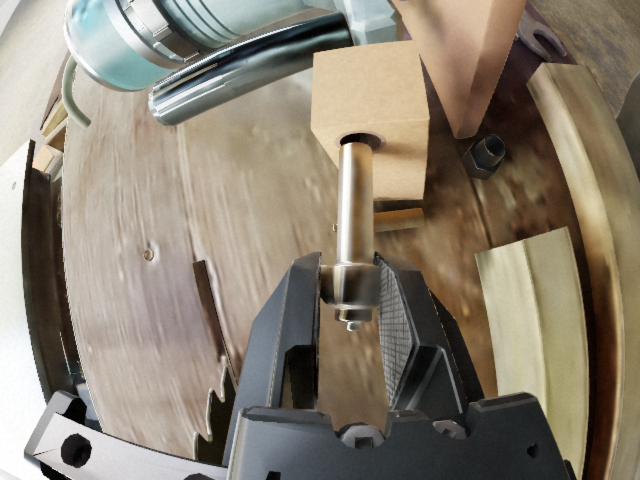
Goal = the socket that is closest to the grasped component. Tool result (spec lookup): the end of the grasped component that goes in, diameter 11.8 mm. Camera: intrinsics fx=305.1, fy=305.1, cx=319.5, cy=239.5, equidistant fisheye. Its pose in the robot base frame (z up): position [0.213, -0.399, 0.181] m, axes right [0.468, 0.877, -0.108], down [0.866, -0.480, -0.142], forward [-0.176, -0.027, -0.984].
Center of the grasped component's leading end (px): [355, 149]
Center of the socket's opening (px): [360, 142]
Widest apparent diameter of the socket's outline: 41 px
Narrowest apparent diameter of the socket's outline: 18 px
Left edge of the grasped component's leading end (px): [339, 149]
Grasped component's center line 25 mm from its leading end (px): [355, 215]
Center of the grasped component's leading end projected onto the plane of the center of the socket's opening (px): [355, 145]

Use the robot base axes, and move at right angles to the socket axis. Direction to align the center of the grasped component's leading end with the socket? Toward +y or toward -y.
+y

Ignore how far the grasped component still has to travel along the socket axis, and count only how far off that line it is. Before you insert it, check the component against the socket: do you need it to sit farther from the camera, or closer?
Closer

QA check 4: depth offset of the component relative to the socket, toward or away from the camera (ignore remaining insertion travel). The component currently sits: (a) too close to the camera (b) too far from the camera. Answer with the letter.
b

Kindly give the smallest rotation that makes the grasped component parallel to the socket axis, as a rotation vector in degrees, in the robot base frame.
[2, 4, 1]

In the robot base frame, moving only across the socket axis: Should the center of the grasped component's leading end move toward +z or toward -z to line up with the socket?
+z

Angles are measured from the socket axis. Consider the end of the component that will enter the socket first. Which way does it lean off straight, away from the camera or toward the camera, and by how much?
Away from the camera, 4°

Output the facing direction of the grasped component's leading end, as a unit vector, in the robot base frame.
[-0.86, 0.50, -0.07]
